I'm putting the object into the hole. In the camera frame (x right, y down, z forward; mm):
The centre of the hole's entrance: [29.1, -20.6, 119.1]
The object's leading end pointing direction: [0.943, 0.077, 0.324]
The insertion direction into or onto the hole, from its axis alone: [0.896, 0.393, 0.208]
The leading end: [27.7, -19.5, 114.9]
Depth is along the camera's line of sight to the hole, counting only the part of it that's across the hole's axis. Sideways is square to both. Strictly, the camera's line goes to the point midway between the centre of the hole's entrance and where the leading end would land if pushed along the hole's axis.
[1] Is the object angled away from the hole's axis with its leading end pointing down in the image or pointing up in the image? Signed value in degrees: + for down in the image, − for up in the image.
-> -15
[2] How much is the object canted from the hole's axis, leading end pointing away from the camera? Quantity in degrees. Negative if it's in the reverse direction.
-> 12
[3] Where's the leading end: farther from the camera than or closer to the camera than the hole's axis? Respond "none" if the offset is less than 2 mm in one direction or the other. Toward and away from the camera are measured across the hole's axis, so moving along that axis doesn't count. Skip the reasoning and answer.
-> Closer
